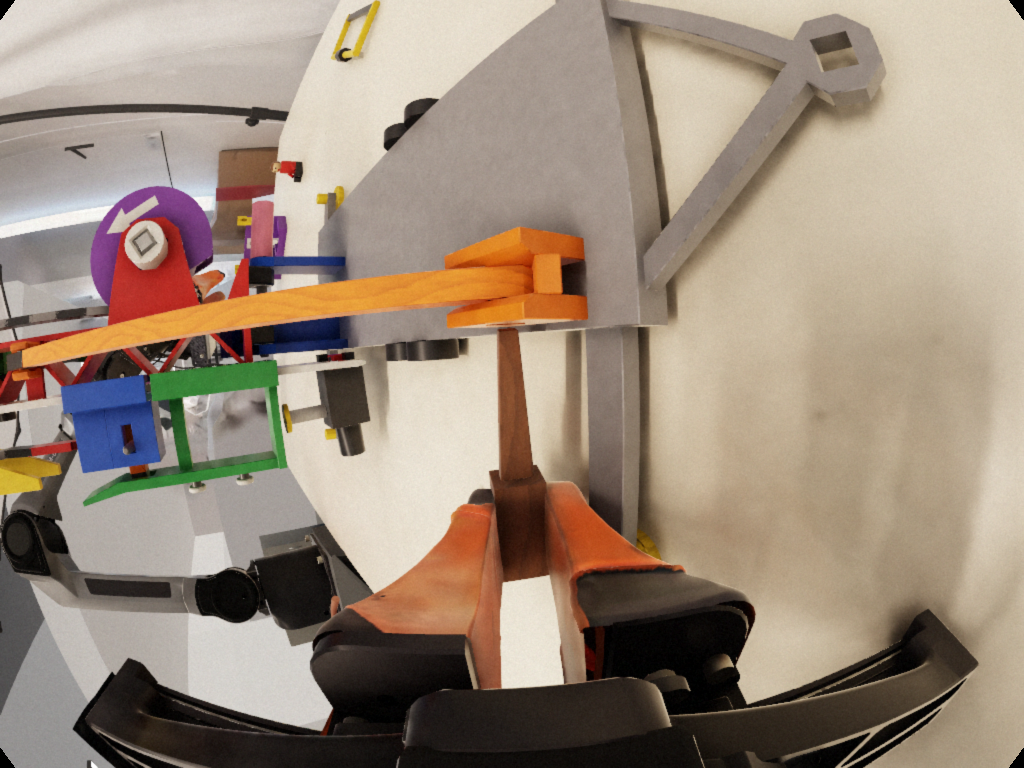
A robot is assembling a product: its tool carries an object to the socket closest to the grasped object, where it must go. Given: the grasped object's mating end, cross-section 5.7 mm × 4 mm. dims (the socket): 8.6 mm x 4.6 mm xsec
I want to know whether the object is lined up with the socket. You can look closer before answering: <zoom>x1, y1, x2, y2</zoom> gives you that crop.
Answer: <zoom>440, 300, 620, 480</zoom>
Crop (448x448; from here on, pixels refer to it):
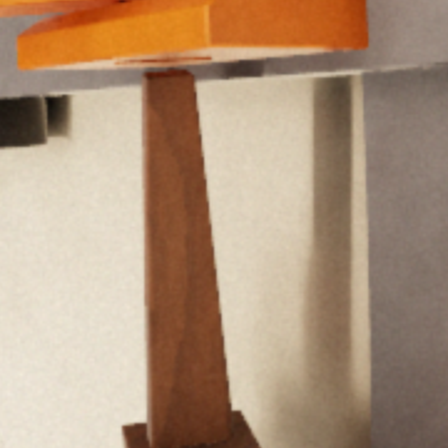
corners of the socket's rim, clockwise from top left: (118, 61), (206, 55), (206, 57), (121, 63)
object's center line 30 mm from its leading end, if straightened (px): (187, 369)
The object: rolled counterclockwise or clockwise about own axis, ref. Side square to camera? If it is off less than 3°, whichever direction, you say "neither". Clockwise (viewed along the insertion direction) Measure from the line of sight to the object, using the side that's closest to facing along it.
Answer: clockwise
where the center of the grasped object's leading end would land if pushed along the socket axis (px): (166, 57)
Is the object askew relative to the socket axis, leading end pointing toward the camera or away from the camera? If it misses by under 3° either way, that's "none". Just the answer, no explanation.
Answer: toward
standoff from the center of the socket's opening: 2 mm
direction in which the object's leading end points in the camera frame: [-0.06, -0.97, -0.25]
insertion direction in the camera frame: [-0.07, -0.99, -0.09]
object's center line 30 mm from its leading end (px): (185, 355)
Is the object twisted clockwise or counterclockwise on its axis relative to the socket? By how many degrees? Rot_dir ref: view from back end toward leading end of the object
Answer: clockwise, 10°
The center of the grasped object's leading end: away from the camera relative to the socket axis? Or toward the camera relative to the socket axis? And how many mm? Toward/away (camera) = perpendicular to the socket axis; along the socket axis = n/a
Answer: Can't tell exactly from this view: probably between 18 mm toward and 5 mm away. I'd look again from closer, or from another side.
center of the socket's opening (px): (163, 59)
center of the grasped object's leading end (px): (167, 73)
